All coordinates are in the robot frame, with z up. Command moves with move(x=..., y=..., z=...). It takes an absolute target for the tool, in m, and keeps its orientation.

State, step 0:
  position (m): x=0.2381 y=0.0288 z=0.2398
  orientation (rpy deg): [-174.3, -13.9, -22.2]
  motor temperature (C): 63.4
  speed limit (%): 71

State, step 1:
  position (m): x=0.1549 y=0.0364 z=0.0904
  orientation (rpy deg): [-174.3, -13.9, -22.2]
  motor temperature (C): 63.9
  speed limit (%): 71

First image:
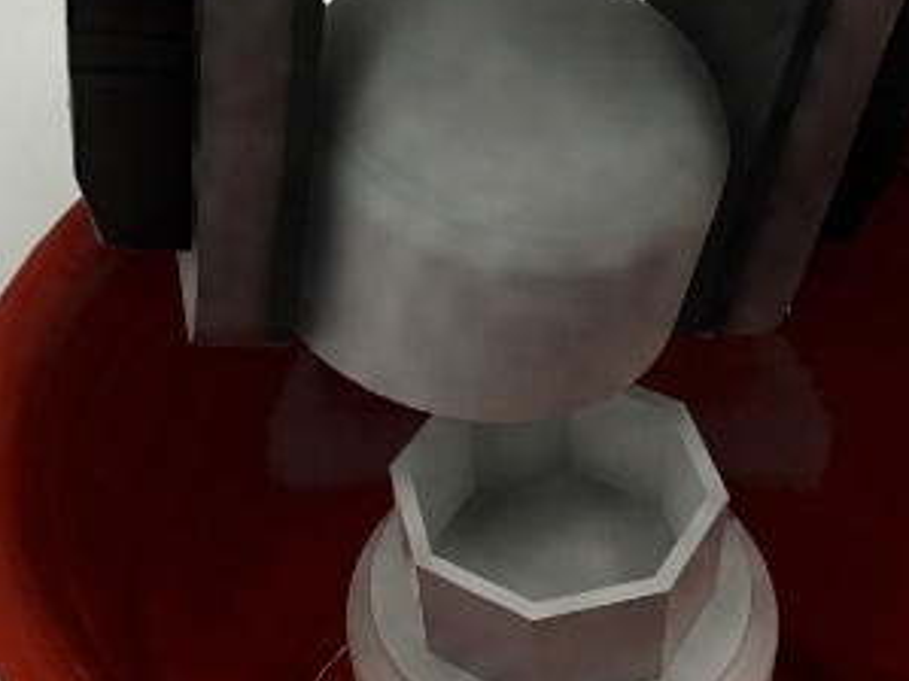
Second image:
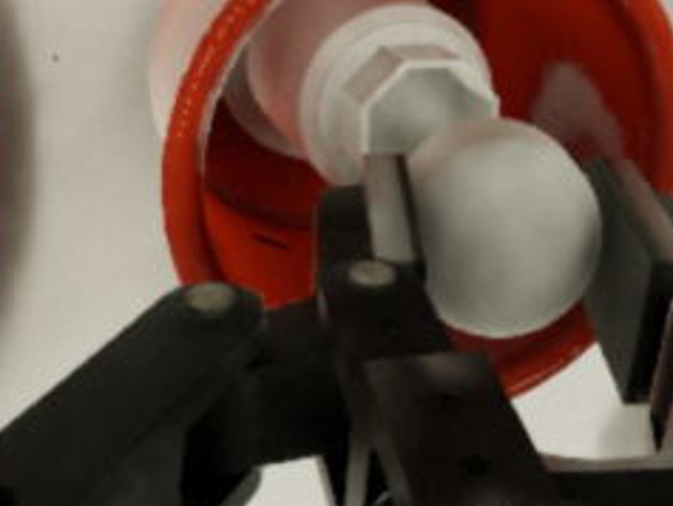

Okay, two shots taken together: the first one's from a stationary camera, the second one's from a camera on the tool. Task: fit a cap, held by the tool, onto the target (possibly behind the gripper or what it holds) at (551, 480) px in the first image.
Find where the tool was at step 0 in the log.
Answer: x=0.2381 y=0.0288 z=0.2398
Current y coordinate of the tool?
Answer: 0.0364
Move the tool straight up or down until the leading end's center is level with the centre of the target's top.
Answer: move(x=0.1549, y=0.0364, z=0.0729)
